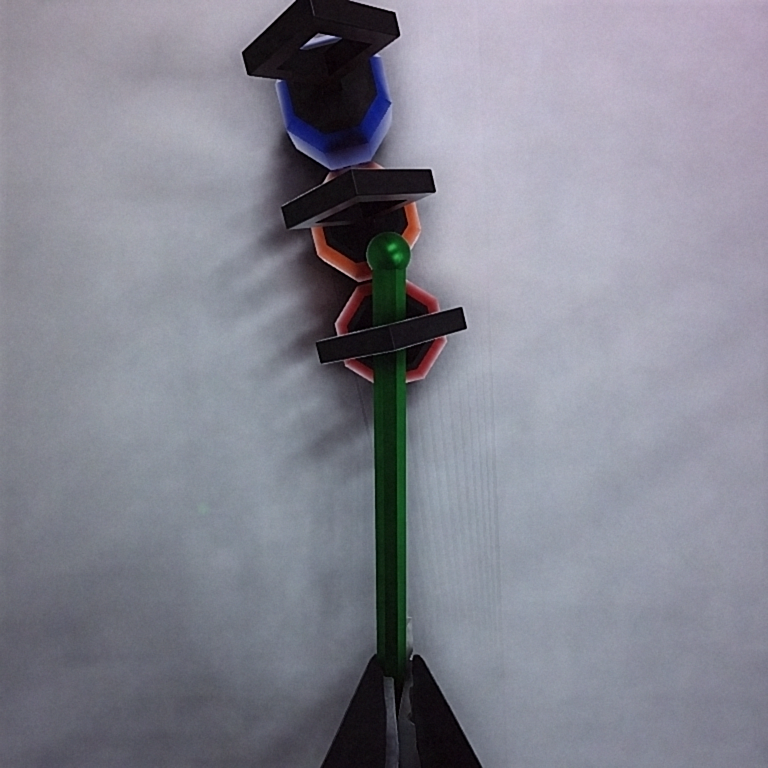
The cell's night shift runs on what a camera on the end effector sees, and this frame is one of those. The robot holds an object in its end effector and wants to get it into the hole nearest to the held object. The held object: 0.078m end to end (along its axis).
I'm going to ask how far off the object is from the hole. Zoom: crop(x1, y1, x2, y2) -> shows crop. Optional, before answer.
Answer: crop(220, 120, 590, 490)
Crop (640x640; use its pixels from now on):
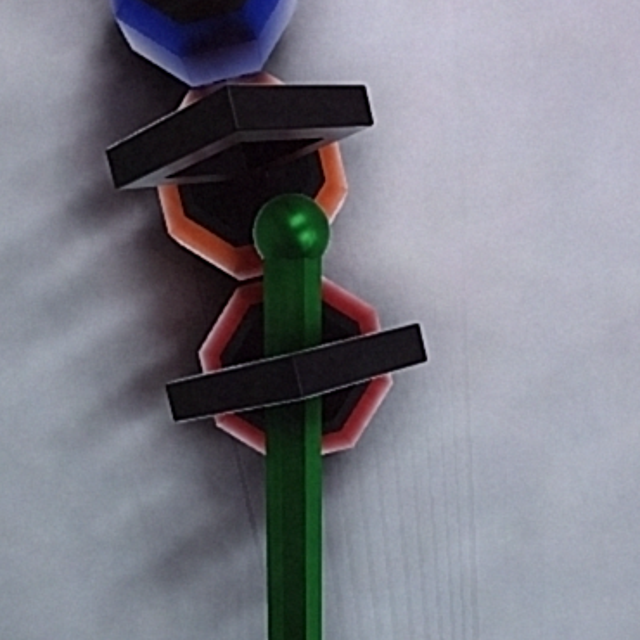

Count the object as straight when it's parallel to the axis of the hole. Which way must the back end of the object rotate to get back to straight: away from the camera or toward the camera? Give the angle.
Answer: Toward the camera, 5°

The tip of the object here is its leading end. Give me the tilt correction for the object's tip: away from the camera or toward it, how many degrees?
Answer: Away from the camera, 5°

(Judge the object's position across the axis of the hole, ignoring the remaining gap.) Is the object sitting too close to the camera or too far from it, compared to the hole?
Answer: Too close

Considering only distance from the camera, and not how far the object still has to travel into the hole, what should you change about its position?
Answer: Move it farther from the camera

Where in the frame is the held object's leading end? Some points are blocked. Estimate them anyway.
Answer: [291, 193]

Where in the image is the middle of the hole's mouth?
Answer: [244, 157]

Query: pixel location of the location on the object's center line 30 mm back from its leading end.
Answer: [294, 607]

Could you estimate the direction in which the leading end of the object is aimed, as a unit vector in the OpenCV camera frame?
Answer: [-0.01, -0.98, -0.19]

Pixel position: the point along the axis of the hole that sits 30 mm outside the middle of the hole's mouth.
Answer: [341, 559]

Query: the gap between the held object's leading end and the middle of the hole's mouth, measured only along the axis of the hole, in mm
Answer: 3.6 mm

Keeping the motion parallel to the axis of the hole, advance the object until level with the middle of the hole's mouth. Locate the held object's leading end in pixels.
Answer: [279, 141]

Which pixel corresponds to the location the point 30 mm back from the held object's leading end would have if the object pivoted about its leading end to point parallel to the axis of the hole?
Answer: [389, 607]
